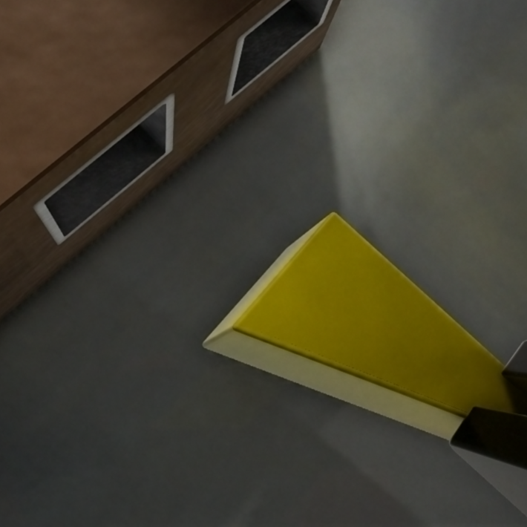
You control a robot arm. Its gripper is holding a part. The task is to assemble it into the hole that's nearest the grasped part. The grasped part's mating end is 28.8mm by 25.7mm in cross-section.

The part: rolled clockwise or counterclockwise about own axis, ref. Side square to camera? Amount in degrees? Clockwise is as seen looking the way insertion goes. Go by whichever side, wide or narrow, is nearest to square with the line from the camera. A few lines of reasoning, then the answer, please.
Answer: Across its leading end, its midline runs from (214, 336) to (308, 229)
Square to the camera, that would run from (212, 336) to (312, 226)
So it's rolled about 17° clockwise
So: clockwise, 17°

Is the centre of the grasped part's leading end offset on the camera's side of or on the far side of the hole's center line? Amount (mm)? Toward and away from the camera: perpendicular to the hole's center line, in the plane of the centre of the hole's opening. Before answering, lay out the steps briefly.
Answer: Leading end at (263, 281), hole at (111, 174)
Gap along the axis ≈ 33.4 mm
Pushed straight in, it lands at (134, 141)
Its miss has a component of 9.2 px towards the camera
Scale that way ≈ 1.38 px/mm
Offset = 9.2 / 1.38 = 6.7 mm
So: camera's side, 6.7 mm

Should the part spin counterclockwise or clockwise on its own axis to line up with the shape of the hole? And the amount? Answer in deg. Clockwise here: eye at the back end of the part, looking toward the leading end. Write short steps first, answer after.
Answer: Across its leading end, its midline runs from (214, 336) to (308, 229)
Matched to the hole, that would run from (213, 337) to (310, 228)
So it's rolled about 6° clockwise
So: counterclockwise, 6°

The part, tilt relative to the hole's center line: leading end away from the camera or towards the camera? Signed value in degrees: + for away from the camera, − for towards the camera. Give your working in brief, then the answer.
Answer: Leading end at (263, 281)
50 mm back along its center line: (485, 490)
If it were straight, that would be at (477, 514)
The difference has a component of 9.2 px away from the camera
At about 2.21 px/mm, that's 9.2 / 2.21 = 4.2 mm
Its back end leans asin(4.2 / 50) = 5° that way, so its leading end points towards the camera
So: -5

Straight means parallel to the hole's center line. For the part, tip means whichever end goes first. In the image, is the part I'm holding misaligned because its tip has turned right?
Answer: No

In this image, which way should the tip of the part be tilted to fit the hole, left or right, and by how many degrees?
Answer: Right, 4 degrees
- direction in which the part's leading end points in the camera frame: [-0.73, -0.68, 0.09]
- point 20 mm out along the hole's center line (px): (184, 254)
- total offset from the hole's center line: 9.7 mm
